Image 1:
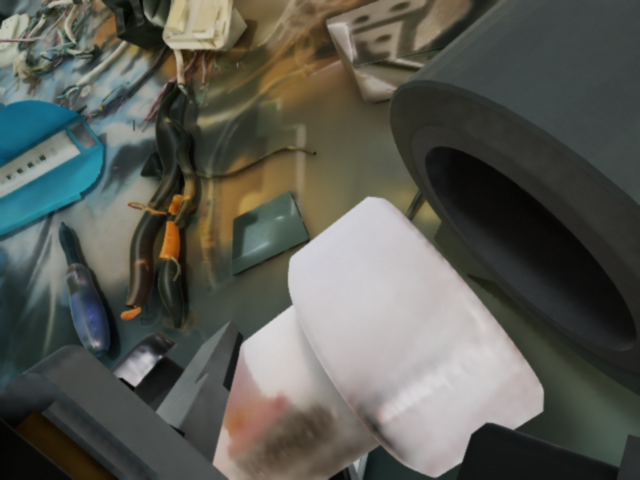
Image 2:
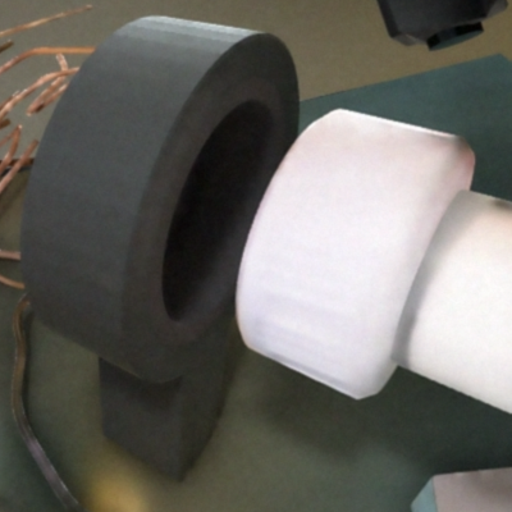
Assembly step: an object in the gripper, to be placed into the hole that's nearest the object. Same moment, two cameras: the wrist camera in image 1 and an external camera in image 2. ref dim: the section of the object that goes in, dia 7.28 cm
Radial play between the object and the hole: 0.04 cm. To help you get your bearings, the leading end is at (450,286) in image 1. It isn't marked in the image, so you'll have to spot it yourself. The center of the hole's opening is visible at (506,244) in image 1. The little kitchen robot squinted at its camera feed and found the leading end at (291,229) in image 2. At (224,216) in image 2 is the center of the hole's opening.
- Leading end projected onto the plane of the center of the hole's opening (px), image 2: (224,207)
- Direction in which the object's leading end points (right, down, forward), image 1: [0.78, -0.61, -0.13]
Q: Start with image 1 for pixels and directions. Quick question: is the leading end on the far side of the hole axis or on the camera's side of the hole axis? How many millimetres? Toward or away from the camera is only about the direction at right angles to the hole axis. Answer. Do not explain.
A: Camera's side, 3.4 mm
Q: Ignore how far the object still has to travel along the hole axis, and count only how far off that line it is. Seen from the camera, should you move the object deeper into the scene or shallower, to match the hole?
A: Deeper
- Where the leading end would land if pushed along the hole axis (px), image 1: (509,242)
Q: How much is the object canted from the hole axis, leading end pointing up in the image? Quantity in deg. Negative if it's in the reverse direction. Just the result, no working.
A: -1.4
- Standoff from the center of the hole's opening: 21.1 mm
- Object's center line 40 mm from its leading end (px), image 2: (444,282)
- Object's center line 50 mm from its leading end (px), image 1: (320,378)
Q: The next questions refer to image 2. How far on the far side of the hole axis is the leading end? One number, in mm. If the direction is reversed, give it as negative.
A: -2.2
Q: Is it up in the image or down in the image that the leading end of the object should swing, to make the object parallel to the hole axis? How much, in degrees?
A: Down, 1.1 degrees
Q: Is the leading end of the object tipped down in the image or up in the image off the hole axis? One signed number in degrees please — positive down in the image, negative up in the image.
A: -1.1
